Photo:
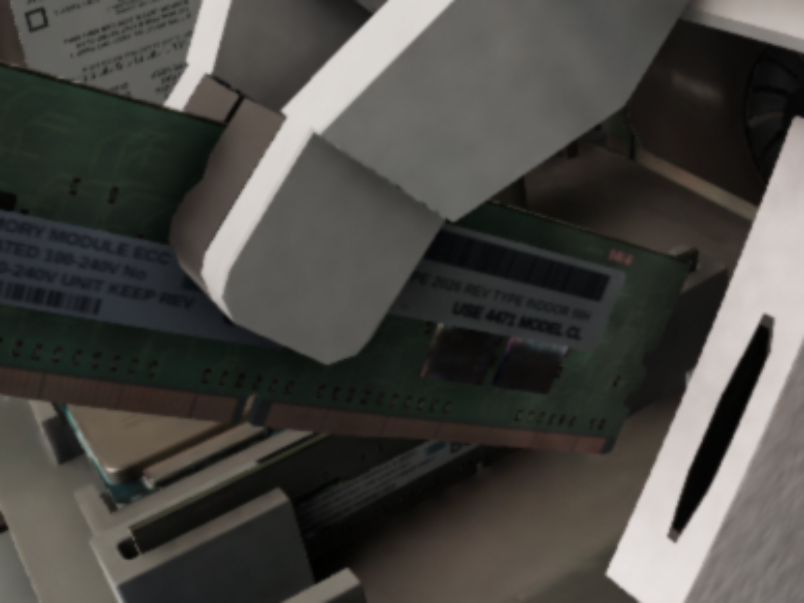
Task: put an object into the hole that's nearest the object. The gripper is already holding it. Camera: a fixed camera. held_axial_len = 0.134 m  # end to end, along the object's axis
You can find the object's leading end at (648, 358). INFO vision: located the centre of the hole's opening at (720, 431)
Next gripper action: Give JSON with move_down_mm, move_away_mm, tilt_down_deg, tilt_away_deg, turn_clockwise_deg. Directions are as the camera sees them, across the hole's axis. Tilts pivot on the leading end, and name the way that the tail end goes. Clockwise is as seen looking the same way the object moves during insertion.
{"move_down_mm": 9.3, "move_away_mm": -13.4, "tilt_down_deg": 2, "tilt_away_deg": 1, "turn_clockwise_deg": 0}
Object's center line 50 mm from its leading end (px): (371, 306)
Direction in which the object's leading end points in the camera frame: [0.75, 0.17, 0.64]
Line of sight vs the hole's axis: 35 degrees
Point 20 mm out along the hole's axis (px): (627, 427)

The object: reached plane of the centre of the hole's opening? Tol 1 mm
Yes
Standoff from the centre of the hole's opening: 1 mm
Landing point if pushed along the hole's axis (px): (652, 359)
